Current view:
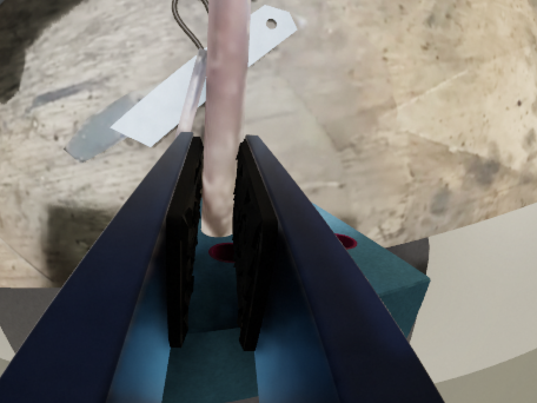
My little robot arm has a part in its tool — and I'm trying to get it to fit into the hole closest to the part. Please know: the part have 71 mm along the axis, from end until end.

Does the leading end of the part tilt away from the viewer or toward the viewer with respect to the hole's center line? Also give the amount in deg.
8° away
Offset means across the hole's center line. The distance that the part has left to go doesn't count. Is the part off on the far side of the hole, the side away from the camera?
Yes
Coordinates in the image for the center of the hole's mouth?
(231, 252)
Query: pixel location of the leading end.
(218, 228)
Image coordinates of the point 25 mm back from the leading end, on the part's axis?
(223, 147)
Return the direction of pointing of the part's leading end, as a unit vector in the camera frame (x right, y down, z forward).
[-0.03, 0.92, 0.39]
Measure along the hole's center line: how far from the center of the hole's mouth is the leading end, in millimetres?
6 mm
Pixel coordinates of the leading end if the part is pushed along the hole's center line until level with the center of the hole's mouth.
(217, 246)
